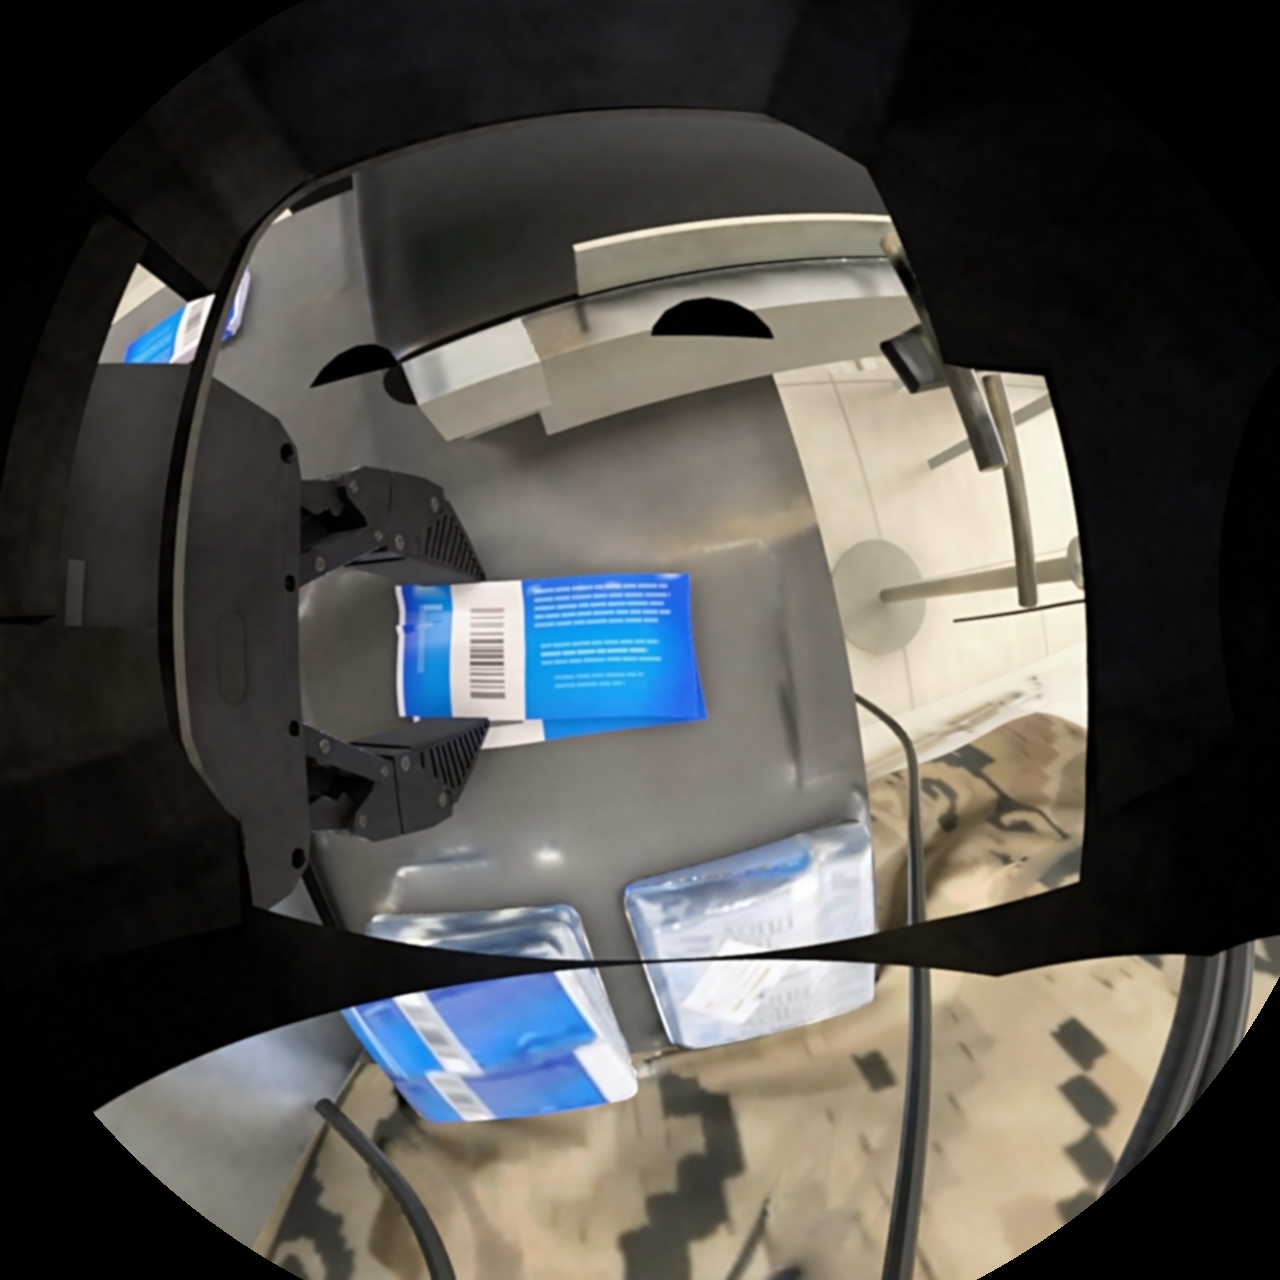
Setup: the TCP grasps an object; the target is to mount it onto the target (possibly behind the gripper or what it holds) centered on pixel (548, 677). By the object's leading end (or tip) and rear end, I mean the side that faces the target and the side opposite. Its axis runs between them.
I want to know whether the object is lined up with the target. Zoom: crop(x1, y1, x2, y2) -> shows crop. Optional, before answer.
crop(120, 330, 730, 940)
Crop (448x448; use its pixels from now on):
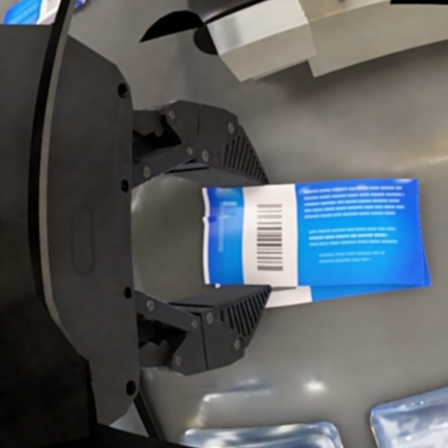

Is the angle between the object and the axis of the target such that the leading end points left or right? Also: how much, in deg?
Right, 5°

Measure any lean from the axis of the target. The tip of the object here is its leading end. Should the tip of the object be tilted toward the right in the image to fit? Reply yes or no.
no

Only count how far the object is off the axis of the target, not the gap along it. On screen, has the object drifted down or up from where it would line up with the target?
Up

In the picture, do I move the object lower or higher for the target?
Move it lower in the picture.

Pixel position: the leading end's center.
[305, 240]

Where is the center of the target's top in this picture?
[314, 255]

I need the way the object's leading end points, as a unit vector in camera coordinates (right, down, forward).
[0.03, 0.00, 1.00]

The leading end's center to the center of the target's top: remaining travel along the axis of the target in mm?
Can't tell exactly when looking along the axis: probably 0 to 13 mm. A look from the side would help.

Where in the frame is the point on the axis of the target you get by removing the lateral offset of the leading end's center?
[313, 255]

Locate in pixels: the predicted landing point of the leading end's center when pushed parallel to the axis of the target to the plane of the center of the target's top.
[306, 240]

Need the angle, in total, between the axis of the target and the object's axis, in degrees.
5°
